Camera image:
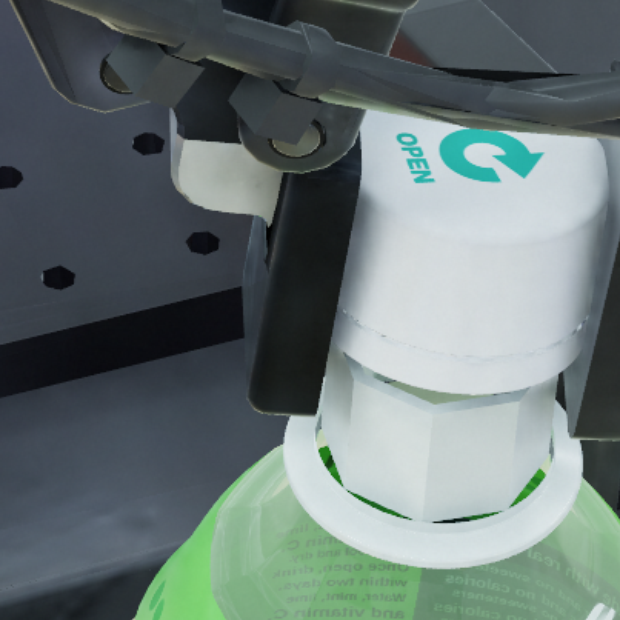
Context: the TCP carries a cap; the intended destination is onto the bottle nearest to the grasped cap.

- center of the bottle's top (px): (446,332)
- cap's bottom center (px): (448,312)
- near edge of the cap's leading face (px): (441,396)
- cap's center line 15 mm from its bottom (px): (467,197)
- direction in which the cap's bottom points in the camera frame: [-0.11, 0.80, 0.59]
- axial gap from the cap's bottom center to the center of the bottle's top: 0.29 cm
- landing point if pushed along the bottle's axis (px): (446,331)
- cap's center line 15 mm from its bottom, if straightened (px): (458,209)
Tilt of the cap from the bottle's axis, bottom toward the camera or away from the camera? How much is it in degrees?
8° toward
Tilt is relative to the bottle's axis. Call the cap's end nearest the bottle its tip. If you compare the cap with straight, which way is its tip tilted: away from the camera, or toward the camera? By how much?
Toward the camera, 8 degrees
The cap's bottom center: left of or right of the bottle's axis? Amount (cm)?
0.00 cm
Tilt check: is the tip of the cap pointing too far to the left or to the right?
left
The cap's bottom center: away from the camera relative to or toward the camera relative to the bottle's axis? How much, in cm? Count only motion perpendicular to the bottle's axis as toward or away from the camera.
0.02 cm away
